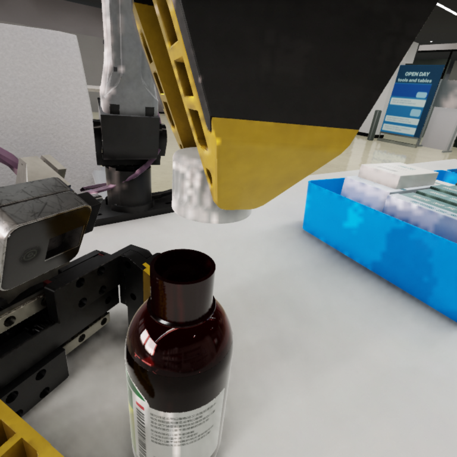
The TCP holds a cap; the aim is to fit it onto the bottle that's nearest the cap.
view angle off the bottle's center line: 57°

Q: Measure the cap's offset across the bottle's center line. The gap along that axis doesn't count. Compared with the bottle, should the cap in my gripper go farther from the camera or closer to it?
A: It should go closer to the camera.

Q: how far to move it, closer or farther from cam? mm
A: closer, 4 mm
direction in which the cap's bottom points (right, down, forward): [-0.08, 0.90, 0.42]
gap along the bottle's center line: 23 mm
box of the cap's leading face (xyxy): [172, 194, 251, 223]
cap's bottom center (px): (212, 207)
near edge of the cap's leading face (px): (213, 223)

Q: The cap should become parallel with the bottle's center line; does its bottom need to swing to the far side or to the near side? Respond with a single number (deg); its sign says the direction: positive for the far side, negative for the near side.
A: 1
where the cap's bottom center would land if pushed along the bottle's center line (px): (208, 260)
